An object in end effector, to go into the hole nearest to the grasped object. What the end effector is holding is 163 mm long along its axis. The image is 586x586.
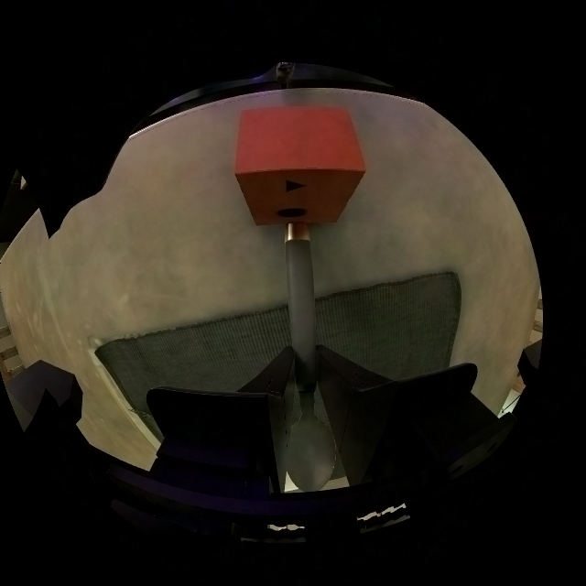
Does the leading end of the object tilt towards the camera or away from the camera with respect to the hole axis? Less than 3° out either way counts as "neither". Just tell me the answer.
Away
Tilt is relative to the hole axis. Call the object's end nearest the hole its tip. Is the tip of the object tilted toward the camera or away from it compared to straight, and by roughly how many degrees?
Away from the camera, 9°
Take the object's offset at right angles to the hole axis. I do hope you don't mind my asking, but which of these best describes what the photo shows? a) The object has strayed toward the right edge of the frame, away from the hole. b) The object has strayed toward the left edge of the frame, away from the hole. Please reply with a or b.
a
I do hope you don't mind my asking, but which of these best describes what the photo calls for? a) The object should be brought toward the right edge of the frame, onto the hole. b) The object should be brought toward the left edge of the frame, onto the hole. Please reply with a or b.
b
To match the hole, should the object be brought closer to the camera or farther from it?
Closer
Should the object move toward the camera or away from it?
toward
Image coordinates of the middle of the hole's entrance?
(292, 212)
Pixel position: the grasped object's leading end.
(296, 224)
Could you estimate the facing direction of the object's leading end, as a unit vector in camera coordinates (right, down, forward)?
[-0.05, -0.98, 0.20]
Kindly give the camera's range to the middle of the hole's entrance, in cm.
12.8 cm
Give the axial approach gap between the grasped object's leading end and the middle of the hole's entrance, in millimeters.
6.4
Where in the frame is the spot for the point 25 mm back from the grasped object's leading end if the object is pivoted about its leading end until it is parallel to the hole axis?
(299, 264)
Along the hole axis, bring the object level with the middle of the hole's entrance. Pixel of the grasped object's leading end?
(295, 215)
